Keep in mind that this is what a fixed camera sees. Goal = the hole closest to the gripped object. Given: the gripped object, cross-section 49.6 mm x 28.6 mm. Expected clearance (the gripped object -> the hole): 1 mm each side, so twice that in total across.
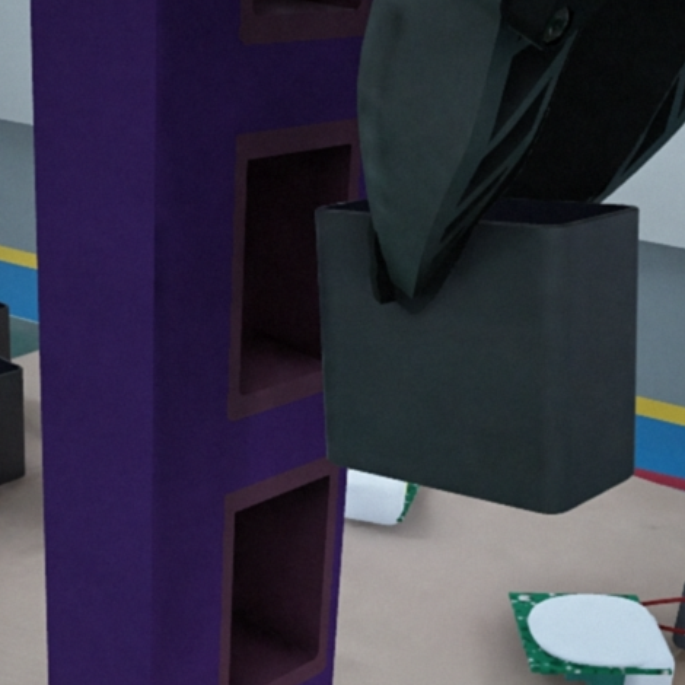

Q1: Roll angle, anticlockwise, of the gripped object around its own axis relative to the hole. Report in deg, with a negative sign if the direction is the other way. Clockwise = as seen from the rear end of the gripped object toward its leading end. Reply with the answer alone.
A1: -1
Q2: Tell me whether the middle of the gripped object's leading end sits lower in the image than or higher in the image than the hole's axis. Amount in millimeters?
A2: 6 mm lower
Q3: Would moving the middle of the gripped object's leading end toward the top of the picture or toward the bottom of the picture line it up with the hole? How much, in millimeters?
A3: 6 mm up
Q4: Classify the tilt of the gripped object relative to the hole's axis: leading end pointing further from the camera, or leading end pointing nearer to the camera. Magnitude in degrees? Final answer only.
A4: 2 degrees further
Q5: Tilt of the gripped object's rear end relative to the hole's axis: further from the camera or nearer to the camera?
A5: nearer
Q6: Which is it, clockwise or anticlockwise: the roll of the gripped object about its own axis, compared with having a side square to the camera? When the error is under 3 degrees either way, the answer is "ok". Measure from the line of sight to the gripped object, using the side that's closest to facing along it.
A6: anticlockwise
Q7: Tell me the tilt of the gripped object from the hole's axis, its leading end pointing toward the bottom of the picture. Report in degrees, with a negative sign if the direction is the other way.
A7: 9
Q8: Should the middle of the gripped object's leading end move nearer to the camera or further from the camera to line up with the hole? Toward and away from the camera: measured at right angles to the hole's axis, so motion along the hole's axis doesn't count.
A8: further
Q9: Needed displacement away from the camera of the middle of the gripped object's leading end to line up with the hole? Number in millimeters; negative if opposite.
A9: 9
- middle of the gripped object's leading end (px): (361, 325)
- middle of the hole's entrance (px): (295, 270)
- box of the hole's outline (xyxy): [238, 143, 351, 397]
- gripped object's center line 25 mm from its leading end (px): (463, 340)
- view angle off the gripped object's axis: 50 degrees
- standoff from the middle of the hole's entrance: 30 mm
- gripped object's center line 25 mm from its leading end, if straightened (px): (459, 362)
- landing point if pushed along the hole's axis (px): (258, 287)
